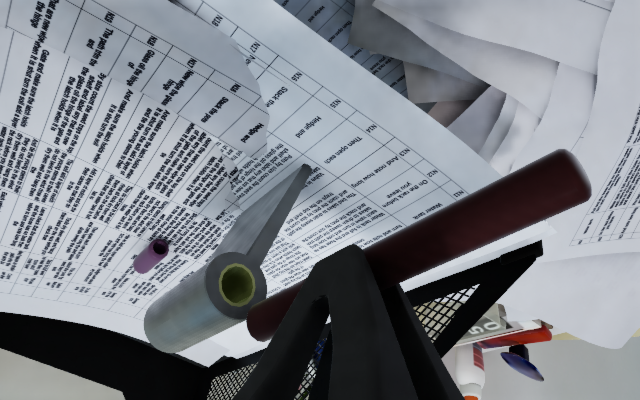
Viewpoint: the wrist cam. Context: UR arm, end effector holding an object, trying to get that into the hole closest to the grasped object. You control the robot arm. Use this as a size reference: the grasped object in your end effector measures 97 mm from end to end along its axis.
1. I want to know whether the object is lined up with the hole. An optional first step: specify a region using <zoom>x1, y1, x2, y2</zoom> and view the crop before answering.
<zoom>150, 180, 370, 400</zoom>
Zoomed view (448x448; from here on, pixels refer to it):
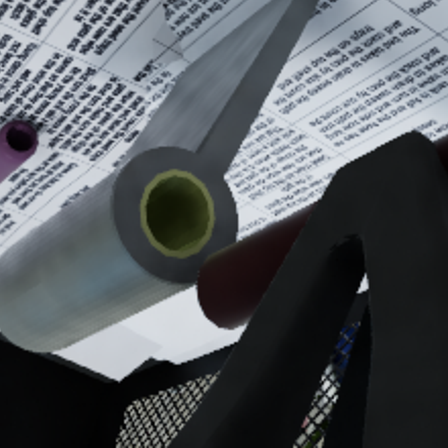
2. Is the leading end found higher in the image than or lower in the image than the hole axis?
Lower
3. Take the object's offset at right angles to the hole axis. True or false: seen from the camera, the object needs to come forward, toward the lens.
False
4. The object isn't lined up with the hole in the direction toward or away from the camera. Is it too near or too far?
Too near
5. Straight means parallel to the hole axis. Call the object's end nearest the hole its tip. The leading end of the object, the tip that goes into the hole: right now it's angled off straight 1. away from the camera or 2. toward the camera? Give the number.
2
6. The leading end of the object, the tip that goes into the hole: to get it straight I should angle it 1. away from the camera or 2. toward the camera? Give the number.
1
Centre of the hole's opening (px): (178,212)
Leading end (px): (219,293)
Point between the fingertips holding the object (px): (415,173)
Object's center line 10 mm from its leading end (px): (263,272)
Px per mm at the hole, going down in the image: 6.4
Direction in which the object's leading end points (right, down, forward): [-0.70, 0.44, 0.56]
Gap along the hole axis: 7.1 mm
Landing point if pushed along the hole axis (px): (195,304)
